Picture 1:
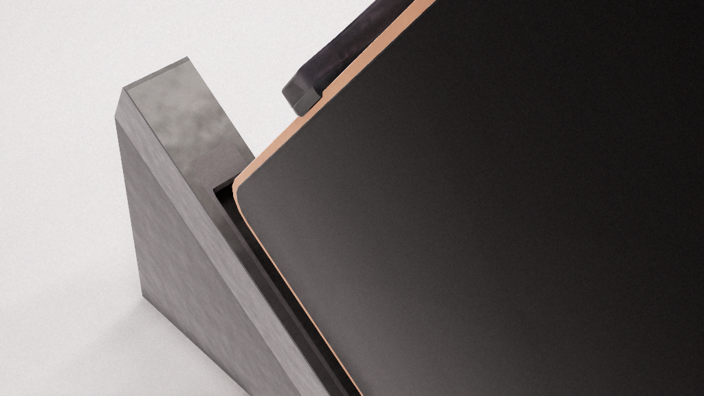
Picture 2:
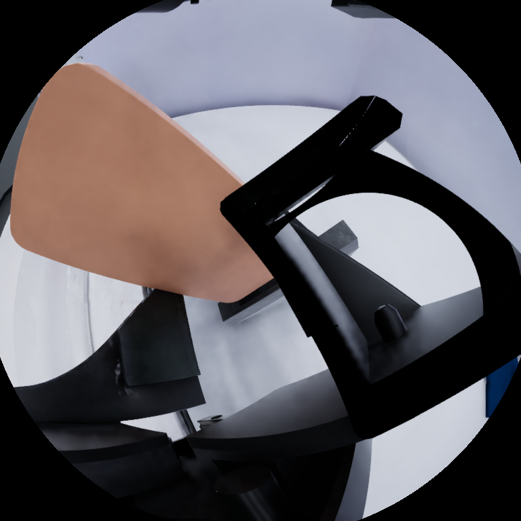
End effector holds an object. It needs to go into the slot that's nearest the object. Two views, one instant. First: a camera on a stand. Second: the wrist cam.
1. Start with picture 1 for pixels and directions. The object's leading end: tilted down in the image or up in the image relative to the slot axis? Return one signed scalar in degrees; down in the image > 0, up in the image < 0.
-1

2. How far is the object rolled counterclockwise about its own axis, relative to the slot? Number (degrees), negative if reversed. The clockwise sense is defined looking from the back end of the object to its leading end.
0

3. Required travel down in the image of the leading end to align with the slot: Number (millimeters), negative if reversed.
-2.0

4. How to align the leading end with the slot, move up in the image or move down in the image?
up

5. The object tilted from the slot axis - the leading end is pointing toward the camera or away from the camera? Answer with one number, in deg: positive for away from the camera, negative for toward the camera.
-1

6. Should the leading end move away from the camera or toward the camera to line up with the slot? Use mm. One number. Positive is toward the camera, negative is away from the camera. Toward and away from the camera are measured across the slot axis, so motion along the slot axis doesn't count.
-0.7
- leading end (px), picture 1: [323, 308]
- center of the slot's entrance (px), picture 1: [311, 304]
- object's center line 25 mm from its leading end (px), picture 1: [366, 296]
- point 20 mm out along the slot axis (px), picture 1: [341, 293]
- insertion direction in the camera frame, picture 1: [-0.39, 0.25, 0.89]
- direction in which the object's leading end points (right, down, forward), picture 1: [-0.41, 0.24, 0.88]
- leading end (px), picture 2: [266, 276]
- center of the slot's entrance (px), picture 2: [273, 278]
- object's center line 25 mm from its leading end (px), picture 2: [248, 268]
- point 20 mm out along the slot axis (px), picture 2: [261, 272]
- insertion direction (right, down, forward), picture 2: [0.50, 0.29, 0.81]
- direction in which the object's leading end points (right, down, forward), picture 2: [0.51, 0.27, 0.81]
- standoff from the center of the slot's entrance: 8.1 mm
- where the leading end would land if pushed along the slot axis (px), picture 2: [271, 278]
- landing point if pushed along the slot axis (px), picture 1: [311, 312]
